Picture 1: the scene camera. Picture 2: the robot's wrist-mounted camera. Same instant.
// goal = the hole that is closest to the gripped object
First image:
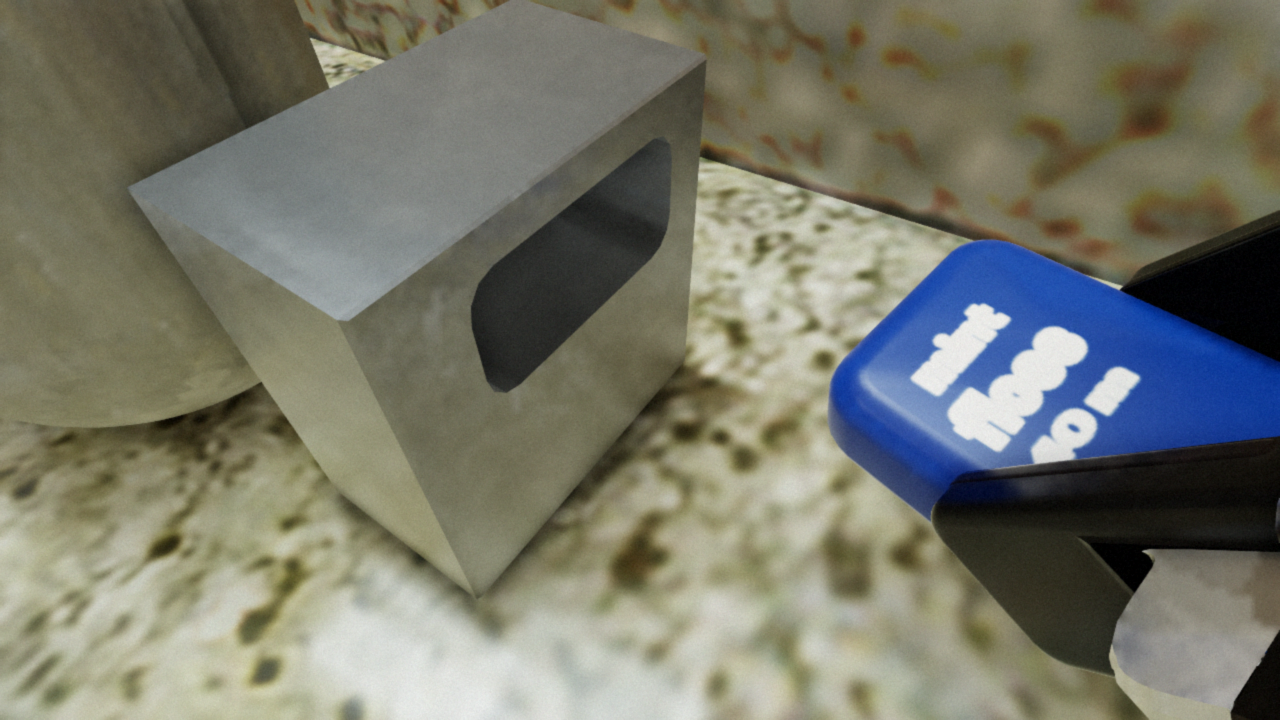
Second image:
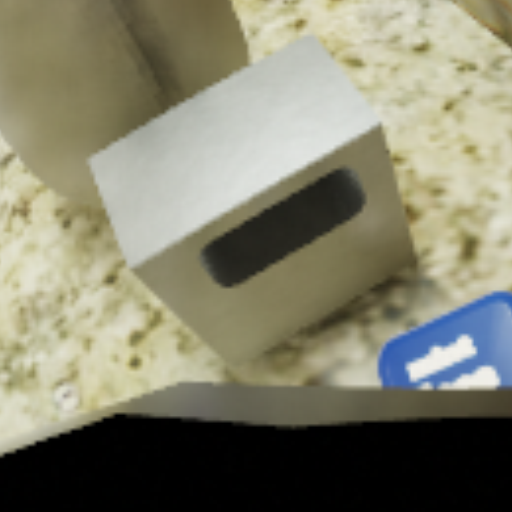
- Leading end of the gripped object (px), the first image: (890, 326)
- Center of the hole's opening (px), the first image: (587, 260)
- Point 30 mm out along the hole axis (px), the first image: (783, 353)
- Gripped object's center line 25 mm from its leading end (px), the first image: (1065, 431)
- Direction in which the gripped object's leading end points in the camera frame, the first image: [-0.66, -0.54, 0.52]
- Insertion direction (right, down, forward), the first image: [-0.82, -0.43, 0.38]
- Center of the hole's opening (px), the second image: (285, 229)
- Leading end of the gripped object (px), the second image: (448, 321)
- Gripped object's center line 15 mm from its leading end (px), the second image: (470, 380)
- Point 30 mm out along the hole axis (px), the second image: (344, 328)
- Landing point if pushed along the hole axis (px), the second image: (366, 203)
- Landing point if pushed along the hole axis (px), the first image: (667, 231)
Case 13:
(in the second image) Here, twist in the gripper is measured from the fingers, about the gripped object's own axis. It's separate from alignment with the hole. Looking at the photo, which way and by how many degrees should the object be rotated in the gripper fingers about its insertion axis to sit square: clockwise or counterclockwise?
clockwise, 2°
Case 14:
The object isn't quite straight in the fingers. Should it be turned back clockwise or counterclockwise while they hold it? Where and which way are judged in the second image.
It should be turned back clockwise, 2 degrees.
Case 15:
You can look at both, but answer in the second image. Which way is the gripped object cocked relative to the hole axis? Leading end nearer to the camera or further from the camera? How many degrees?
Further, 3°
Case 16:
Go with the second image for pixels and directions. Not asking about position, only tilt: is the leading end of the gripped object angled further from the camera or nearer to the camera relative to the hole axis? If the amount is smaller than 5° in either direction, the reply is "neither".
neither
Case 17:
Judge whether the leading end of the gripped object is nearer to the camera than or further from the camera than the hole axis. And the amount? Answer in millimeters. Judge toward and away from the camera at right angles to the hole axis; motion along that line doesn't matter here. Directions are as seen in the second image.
Further, 10.0 mm
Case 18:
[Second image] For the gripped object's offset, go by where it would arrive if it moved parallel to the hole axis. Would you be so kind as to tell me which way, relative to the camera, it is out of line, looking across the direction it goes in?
Away from the camera
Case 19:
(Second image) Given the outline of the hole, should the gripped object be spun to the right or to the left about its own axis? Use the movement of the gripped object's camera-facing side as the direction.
Right
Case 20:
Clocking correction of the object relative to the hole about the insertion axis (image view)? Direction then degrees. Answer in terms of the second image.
CW 13 deg
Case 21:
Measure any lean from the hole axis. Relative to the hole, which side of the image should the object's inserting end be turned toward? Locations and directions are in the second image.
Left
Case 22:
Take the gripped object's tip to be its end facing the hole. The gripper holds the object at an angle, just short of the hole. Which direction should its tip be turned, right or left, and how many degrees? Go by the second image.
Left, 14 degrees
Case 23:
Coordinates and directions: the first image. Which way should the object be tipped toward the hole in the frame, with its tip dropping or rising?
dropping
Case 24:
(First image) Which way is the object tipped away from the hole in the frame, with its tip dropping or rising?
rising
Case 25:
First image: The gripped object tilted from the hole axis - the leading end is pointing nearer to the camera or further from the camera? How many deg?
Further, 11°
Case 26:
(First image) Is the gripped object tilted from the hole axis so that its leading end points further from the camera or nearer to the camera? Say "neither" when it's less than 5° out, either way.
Further
